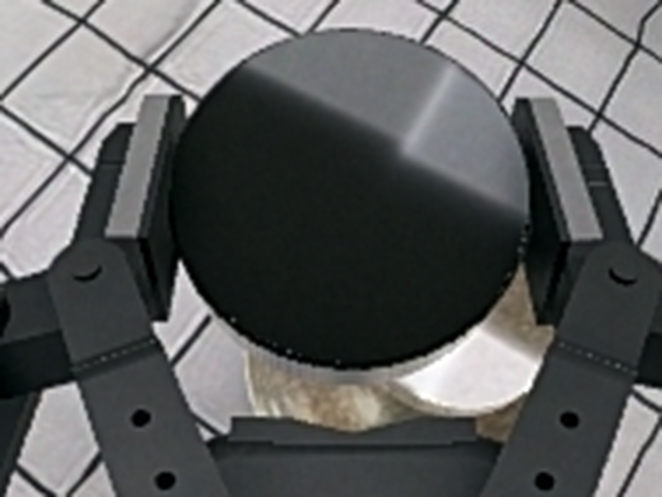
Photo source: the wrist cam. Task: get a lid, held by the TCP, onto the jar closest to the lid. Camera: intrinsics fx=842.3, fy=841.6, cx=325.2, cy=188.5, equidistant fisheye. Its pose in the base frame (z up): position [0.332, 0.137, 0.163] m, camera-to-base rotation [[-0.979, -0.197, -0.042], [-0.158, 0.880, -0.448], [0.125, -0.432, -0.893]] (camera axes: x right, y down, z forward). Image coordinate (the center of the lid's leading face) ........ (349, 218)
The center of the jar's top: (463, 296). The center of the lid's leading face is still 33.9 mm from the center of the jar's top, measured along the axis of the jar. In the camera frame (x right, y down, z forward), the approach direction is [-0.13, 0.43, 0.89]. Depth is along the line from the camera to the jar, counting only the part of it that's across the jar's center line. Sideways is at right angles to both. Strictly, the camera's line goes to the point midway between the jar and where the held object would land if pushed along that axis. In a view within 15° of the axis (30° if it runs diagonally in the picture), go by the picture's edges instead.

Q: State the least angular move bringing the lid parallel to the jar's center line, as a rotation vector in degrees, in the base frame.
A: [5, -7, 0]
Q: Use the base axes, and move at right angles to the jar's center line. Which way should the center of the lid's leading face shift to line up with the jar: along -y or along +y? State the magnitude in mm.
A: 2 mm -y
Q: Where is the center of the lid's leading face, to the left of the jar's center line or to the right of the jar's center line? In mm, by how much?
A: 29 mm left
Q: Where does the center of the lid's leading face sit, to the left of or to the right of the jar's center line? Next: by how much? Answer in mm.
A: 29 mm left
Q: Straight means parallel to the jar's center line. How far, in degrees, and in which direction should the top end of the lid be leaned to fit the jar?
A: 4° to the right
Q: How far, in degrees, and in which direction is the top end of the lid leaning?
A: 4° to the left
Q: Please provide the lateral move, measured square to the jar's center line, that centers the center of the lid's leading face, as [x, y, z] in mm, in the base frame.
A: [-31.9, -2.0, 0.0]
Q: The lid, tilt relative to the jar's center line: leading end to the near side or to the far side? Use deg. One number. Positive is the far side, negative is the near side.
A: 7
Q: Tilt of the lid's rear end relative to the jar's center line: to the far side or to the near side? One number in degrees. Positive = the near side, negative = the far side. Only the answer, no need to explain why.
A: 7
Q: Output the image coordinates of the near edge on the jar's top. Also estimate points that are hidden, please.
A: (408, 391)
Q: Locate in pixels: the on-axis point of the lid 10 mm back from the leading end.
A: (350, 199)
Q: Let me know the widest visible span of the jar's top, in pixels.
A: 224
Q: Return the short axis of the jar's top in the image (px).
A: 203
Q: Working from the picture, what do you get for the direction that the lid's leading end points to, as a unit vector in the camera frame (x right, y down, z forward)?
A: [0.00, 0.37, 0.93]
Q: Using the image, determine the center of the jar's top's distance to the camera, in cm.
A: 19.5 cm
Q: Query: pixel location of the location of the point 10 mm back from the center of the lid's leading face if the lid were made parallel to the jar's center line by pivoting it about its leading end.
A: (357, 196)
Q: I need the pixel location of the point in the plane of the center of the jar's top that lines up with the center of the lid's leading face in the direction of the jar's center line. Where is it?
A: (326, 279)
